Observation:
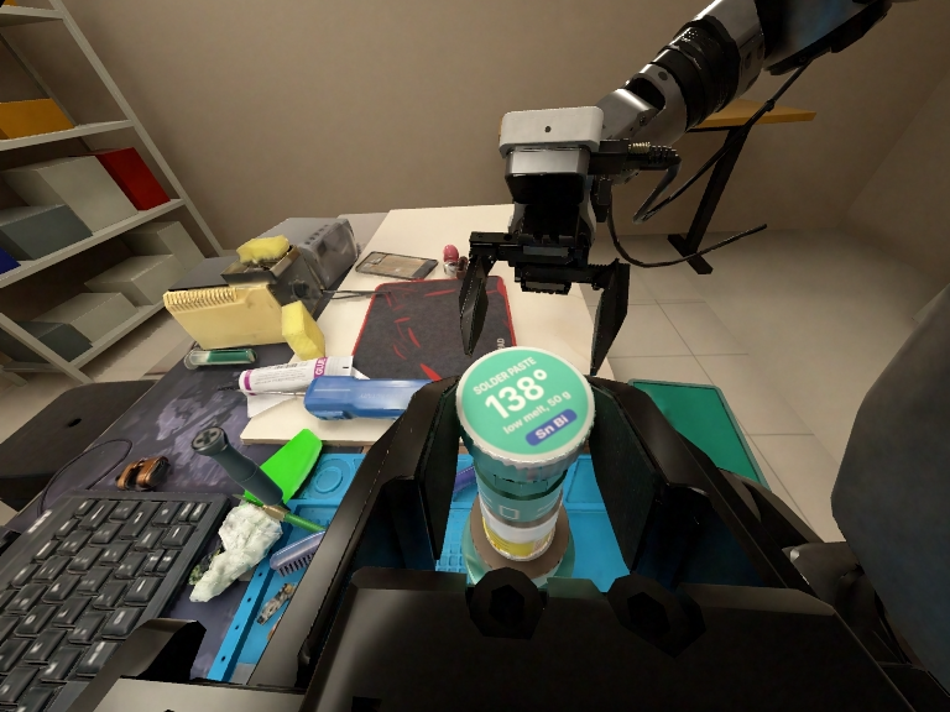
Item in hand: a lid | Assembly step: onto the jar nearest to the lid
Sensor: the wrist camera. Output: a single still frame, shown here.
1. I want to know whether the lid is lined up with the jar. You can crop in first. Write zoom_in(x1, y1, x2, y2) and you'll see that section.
zoom_in(370, 350, 620, 600)
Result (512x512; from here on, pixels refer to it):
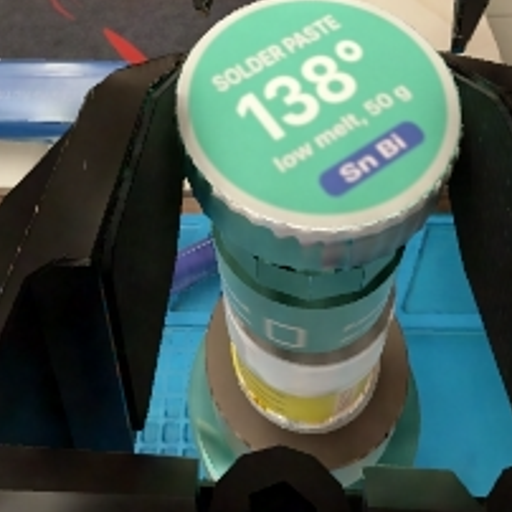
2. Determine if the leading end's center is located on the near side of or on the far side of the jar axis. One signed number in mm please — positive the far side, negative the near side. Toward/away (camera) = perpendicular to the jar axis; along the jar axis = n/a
-3
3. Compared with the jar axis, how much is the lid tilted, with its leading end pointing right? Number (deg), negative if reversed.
-1
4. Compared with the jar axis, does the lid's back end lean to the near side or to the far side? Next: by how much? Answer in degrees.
near side, 5°
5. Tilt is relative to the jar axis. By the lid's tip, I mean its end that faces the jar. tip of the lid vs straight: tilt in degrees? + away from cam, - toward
+5°
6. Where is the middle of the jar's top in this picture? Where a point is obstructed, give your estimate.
[308, 181]
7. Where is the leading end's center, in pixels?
[311, 141]
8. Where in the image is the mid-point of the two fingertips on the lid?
[307, 64]
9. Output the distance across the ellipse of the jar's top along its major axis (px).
196 px
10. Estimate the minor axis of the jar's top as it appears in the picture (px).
168 px
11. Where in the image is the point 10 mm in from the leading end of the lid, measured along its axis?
[314, 102]
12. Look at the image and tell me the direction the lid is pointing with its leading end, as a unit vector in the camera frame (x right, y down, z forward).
[0.07, 0.66, 0.74]
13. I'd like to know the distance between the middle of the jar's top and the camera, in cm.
11.2 cm
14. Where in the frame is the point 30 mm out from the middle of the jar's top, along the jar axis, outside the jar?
[315, 60]
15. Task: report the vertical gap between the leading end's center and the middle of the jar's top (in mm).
16 mm
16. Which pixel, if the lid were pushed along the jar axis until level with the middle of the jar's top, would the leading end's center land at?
[307, 199]
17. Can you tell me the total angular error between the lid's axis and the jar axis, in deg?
5°
